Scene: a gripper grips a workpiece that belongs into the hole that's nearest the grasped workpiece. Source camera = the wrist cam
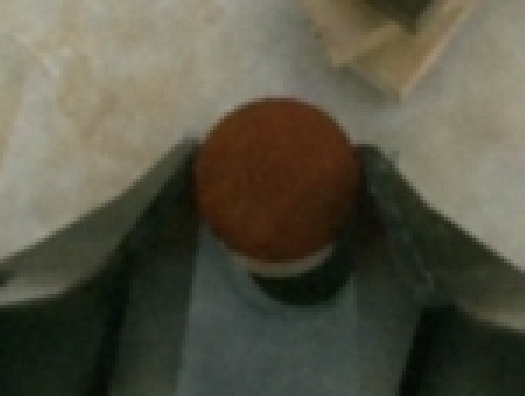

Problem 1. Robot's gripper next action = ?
Tilt the workpiece's rear end 9° left and 7° down in the image, pivoting on its leading end. Shift the workpiece 0.8 mm right and 7.0 mm down in the image. Then slide it straight in.
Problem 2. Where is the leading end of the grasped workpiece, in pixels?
(279,205)
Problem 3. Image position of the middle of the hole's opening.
(289,239)
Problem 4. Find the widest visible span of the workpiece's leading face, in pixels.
139 px
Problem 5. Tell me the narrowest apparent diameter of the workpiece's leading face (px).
138 px
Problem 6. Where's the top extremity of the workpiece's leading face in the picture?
(279,138)
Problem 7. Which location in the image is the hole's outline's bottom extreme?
(290,312)
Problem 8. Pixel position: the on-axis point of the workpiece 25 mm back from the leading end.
(277,180)
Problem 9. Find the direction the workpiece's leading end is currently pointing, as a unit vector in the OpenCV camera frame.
[0.01, 0.37, 0.93]
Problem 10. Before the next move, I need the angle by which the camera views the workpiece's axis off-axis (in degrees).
10°
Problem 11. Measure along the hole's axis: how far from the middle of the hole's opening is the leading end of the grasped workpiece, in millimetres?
Hard to tell when looking along the axis: roughly 0 to 16 mm. A side view would settle it.
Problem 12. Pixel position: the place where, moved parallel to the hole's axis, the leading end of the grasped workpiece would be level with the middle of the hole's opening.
(286,207)
